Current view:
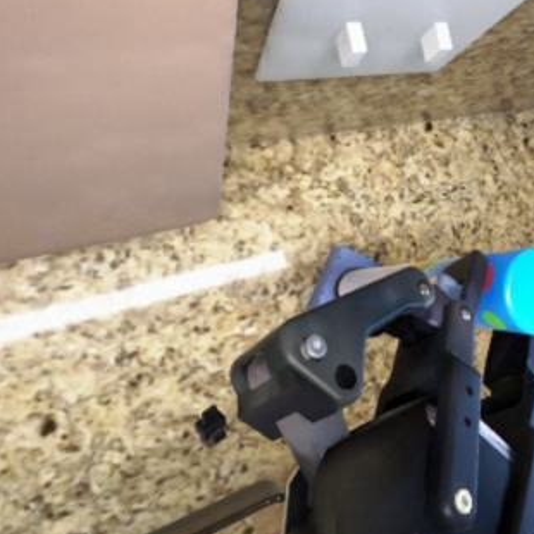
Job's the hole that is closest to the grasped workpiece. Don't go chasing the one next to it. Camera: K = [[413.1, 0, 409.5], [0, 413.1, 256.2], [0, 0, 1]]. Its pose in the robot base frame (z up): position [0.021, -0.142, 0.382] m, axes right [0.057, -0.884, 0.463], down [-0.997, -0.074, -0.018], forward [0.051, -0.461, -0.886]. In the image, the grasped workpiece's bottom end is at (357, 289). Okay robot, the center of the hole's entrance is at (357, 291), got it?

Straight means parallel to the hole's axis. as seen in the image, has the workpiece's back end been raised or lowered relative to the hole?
it's been raised.

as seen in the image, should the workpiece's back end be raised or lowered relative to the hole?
it should be lowered.

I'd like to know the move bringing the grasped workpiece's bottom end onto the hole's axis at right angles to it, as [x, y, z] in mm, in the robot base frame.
[-2.0, -4.7, 0.0]

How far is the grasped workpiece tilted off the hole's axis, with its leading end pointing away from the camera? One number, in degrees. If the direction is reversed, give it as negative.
3

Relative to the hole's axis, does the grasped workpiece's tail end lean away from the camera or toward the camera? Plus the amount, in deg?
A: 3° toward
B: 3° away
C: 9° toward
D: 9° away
A

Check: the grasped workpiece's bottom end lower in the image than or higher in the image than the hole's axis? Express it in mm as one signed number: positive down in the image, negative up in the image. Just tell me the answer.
-1.5

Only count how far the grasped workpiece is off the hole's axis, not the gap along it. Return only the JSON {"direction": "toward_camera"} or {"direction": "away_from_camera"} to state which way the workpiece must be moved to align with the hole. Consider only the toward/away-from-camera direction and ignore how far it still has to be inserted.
{"direction": "away_from_camera"}

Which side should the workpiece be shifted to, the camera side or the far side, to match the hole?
The far side, 4.9 mm.

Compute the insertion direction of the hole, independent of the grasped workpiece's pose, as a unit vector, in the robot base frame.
[0.00, 0.00, -1.00]

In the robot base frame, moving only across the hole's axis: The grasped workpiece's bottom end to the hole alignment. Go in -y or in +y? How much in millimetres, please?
-y, 4.7 mm
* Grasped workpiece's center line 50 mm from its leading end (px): (378, 289)
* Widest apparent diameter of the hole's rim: 45 px
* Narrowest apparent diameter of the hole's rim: 43 px
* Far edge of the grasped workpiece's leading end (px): (375, 292)
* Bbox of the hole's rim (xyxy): [335, 269, 378, 314]
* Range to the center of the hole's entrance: 37.3 cm
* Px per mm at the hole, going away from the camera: 1.1

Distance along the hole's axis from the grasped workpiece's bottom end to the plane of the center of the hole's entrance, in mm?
Unclear from this far: probably 0 to 17 mm. A closer look would help.
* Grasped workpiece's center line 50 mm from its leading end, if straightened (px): (380, 293)
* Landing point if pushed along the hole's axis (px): (352, 289)
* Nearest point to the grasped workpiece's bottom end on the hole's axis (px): (362, 292)
